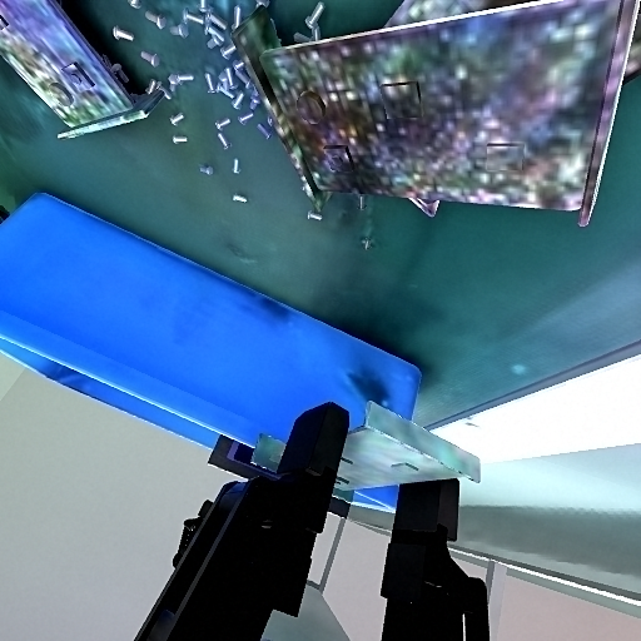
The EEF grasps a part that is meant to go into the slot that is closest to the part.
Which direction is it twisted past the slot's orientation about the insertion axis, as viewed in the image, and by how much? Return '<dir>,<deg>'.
counterclockwise,2.3
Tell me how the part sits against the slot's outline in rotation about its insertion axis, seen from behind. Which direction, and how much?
Counterclockwise, 2.3 degrees
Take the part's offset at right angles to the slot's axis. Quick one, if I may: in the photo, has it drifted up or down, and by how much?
Down, 3 mm
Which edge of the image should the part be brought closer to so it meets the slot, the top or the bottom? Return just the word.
top
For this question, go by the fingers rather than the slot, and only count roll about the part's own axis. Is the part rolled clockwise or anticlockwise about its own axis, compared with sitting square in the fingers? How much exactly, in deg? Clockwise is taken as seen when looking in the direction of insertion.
2.9° anticlockwise
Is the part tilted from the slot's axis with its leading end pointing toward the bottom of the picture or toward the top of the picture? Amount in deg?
5.0° down
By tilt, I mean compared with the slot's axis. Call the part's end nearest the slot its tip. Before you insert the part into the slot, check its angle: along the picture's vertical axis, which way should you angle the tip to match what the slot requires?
Up
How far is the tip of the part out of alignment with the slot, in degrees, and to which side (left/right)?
18.3 degrees, left
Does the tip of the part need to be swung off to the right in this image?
Yes.
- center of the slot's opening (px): [283, 463]
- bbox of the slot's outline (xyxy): [233, 431, 332, 495]
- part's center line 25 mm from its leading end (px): [343, 461]
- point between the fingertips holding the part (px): [379, 444]
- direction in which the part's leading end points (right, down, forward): [-0.53, 0.39, 0.75]
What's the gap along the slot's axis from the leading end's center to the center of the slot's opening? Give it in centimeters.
Unclear from nearly end-on: roughly 3.3 to 5.5 cm. A look from the side would settle it.
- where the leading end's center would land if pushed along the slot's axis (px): [286, 470]
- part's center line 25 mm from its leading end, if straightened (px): [321, 468]
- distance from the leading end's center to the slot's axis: 0.4 cm
